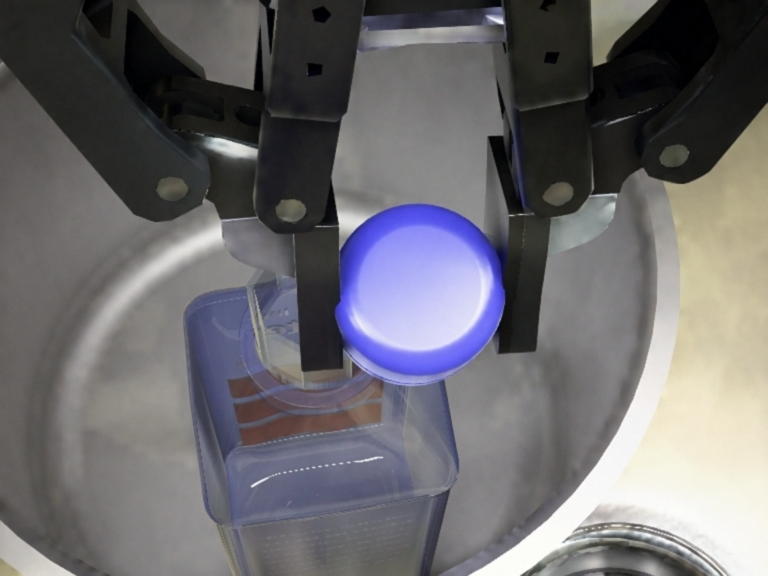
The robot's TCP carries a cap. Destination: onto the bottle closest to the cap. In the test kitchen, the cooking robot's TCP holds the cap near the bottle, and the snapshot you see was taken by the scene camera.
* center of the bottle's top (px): (311, 293)
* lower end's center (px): (411, 303)
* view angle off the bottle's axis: 25°
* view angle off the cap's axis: 8°
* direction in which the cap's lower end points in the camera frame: [-0.05, 0.14, 0.99]
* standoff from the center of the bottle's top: 7.8 mm
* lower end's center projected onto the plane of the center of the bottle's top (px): (409, 319)
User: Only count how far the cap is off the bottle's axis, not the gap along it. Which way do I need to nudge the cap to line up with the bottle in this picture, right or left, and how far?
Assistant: Left, 19.5 mm
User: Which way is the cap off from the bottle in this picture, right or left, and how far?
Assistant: Right, 19.5 mm
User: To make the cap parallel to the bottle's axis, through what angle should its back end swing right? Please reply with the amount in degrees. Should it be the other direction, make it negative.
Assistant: -1
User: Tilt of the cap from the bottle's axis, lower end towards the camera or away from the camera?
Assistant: away
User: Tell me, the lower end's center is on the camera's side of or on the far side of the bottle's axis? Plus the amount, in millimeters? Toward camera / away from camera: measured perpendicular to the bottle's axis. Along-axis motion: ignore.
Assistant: camera's side, 5.4 mm
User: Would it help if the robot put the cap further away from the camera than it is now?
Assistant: Yes
